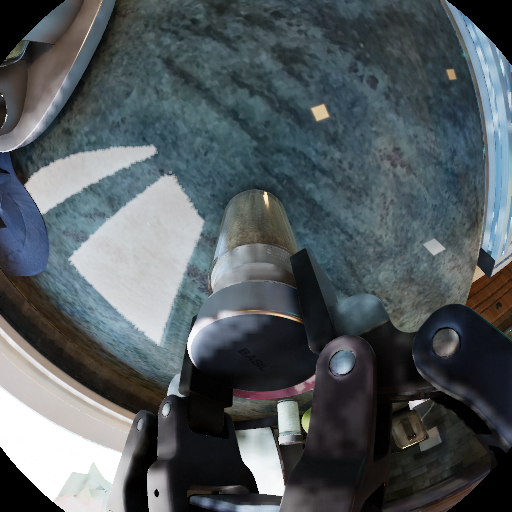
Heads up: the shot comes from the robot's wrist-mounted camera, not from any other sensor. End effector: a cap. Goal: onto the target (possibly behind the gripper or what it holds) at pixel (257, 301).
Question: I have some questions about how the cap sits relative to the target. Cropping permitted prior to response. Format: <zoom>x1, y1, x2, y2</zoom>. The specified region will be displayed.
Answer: <zoom>160, 230, 330, 400</zoom>
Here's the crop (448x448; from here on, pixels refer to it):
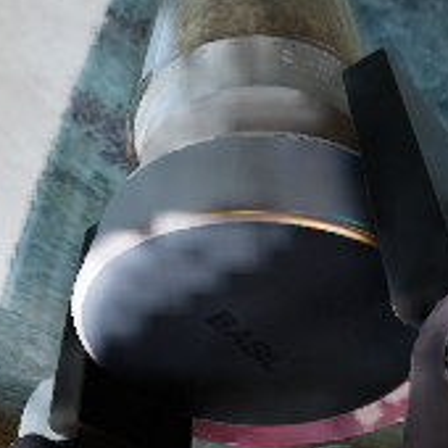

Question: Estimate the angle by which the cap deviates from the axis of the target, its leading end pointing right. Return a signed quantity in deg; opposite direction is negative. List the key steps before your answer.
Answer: Leading end at (262,263)
10 mm back along its center line: (261,321)
If it were straight, that would be at (264,326)
The difference has a component of 2.9 px left
At about 8.1 px/mm, that's 2.9 / 8.1 = 0.4 mm
Its rear end leans asin(0.4 / 10) = 2° that way, so its leading end points right
Final answer: 2

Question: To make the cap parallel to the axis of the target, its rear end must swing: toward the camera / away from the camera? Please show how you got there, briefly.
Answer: If it were straight, the cap would be seen about 53° from end-on
It's seen about 47° from end-on
Its rear end leans 53 - 47 = 6° toward the camera, so its leading end points away from the camera
Final answer: Away

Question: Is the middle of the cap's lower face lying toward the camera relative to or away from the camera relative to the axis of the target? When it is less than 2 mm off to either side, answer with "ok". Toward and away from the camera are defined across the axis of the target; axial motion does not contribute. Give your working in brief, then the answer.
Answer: Leading end at (262,263), target at (258,187)
Gap along the axis ≈ 14.3 mm
Pushed straight on, it lands at (260,189)
Its miss has a component of 1.4 px away from the camera
Scale that way ≈ 4.53 px/mm
Offset = 1.4 / 4.53 = 0.3 mm
Final answer: ok
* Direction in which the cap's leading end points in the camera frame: [0.03, -0.47, 0.88]
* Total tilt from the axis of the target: 6°
